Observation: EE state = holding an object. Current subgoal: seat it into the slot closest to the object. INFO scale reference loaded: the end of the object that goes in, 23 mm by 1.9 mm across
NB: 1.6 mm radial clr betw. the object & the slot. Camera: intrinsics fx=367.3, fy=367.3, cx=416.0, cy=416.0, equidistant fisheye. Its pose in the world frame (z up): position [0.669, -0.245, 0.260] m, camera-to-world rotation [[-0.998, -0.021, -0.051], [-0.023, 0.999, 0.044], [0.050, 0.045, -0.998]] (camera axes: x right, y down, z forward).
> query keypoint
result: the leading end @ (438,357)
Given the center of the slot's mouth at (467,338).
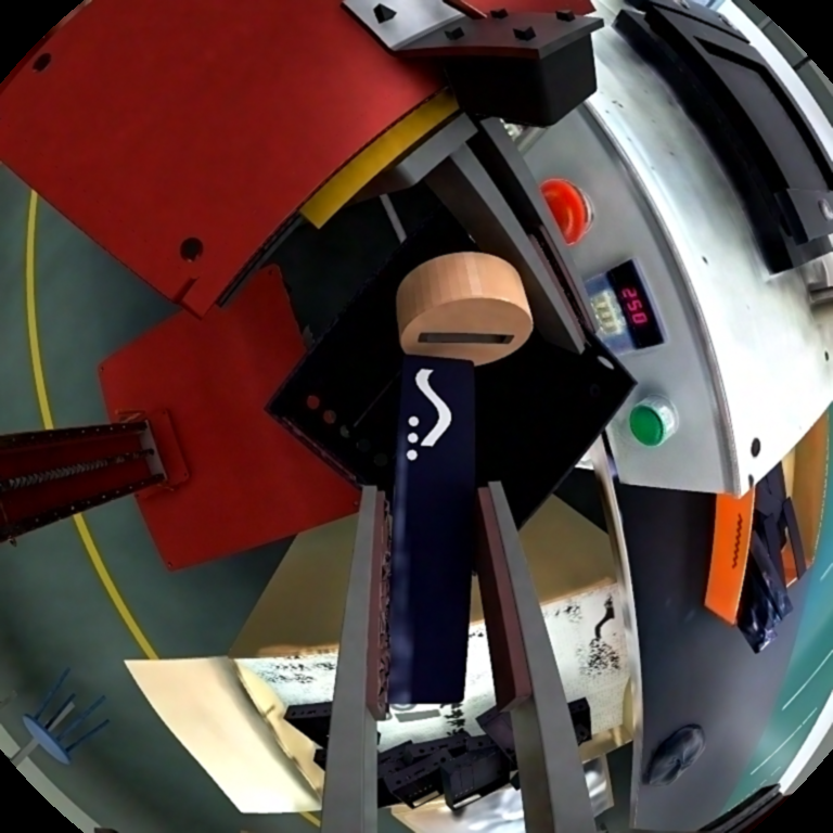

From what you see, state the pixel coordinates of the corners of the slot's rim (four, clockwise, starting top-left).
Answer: (428,333), (507,335), (502,343), (426,341)
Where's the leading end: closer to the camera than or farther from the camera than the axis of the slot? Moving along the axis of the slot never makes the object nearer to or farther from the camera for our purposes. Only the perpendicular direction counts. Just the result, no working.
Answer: farther
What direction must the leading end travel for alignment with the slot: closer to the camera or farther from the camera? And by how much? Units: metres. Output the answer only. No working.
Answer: closer, 0.001 m
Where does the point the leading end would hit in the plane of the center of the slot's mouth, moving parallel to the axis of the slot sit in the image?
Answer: (436,344)
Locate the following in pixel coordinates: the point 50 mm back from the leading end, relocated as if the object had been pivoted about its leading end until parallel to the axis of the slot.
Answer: (457,518)
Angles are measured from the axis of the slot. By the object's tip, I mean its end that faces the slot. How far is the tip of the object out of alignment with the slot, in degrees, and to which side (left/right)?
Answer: 7 degrees, right
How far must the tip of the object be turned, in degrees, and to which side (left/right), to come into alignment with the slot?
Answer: 7 degrees, left
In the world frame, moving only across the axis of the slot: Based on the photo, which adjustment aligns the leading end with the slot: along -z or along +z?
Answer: +z
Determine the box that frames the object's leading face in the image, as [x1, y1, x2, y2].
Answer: [402, 353, 474, 362]
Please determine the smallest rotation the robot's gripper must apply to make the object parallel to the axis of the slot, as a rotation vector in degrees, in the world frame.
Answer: [2, -3, 7]
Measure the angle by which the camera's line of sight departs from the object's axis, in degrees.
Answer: 63 degrees
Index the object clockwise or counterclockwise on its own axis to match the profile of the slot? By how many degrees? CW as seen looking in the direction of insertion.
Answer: clockwise, 2 degrees
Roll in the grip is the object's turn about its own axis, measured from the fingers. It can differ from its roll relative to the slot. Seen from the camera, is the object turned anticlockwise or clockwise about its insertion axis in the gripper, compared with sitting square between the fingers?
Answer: Clockwise
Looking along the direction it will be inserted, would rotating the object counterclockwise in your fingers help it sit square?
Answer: Yes
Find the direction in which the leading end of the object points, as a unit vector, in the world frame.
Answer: [-0.04, -0.94, -0.35]
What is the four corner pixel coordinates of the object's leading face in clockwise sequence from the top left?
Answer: (402,353), (474,359), (473,362), (402,355)
